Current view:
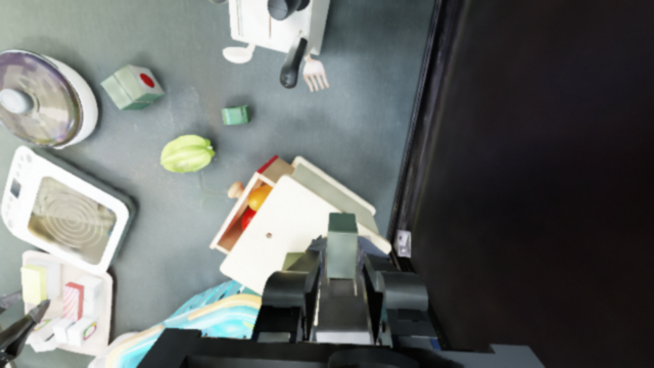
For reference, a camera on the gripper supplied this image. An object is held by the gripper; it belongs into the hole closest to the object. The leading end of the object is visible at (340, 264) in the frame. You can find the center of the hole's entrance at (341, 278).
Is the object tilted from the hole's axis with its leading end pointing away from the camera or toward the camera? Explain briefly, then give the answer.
If it were straight, the object would be seen about 53° from end-on
It's seen about 57° from end-on
Its back end leans 57 - 53 = 4° away from the camera, so its leading end points toward the camera
Final answer: Toward

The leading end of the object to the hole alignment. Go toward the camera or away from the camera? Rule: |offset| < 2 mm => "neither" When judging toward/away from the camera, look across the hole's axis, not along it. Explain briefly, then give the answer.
Leading end at (340, 264), hole at (341, 278)
Gap along the axis ≈ 19.0 mm
Pushed straight in, it lands at (340, 284)
Its miss has a component of 5.8 px toward the camera
Scale that way ≈ 0.84 px/mm
Offset = 5.8 / 0.84 = 6.9 mm
Final answer: Away

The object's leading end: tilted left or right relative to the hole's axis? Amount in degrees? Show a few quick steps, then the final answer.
Leading end at (340, 264)
30 mm back along its center line: (342, 229)
If it were straight, that would be at (339, 231)
The difference has a component of 2.2 px right
At about 1.32 px/mm, that's 2.2 / 1.32 = 1.7 mm
Its back end leans asin(1.7 / 30) = 3° that way, so its leading end points left
Final answer: 3 deg left

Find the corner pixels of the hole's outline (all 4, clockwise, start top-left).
(328, 264), (353, 264), (357, 295), (327, 296)

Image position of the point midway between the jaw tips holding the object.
(341, 241)

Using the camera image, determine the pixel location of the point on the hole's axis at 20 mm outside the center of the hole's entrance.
(341, 258)

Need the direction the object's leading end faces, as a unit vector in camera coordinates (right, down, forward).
[-0.02, 0.97, 0.25]

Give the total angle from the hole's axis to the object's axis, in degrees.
5
